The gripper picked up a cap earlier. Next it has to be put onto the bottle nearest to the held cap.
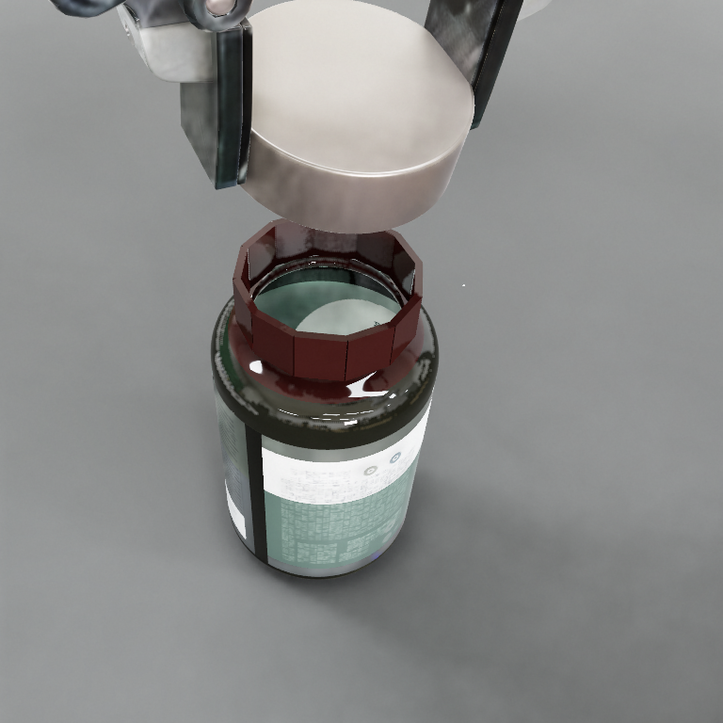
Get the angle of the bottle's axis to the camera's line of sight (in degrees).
47°
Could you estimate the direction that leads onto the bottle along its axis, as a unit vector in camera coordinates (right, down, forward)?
[-0.07, 0.65, 0.76]
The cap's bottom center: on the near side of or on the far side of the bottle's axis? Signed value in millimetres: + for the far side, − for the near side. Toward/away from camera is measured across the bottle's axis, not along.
11
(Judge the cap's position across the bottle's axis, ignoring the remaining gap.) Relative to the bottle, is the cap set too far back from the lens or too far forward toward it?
Too far back from the lens, 11 mm.
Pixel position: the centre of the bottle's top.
[329, 270]
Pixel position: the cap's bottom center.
[338, 142]
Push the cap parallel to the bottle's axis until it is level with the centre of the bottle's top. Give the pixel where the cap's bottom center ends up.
[333, 242]
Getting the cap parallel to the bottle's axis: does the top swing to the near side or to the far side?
Far side
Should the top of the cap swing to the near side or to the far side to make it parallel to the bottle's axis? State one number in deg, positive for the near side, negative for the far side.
-10
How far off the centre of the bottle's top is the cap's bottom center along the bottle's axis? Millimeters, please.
30 mm
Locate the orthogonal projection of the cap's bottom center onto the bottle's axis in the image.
[334, 170]
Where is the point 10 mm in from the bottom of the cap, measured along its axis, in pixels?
[344, 108]
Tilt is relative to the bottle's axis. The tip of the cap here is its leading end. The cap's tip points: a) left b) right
a
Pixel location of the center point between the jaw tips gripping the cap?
[336, 138]
